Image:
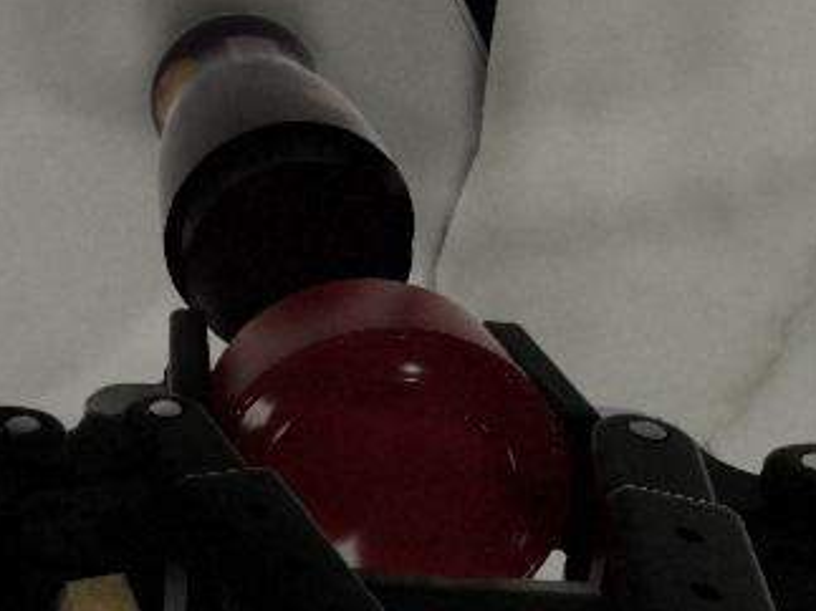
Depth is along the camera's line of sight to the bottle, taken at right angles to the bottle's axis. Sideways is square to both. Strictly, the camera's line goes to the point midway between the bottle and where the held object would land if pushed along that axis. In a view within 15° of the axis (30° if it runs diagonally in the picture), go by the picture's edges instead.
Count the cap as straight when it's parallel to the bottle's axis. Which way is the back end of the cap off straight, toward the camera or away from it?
Toward the camera, by 10°.
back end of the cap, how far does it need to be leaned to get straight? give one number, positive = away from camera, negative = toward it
+10°
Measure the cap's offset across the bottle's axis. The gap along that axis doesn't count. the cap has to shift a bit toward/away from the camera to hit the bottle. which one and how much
toward, 12 mm
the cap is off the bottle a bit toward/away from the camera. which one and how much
away, 12 mm
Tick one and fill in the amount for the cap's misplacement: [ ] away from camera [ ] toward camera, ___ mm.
Away from camera, 12 mm
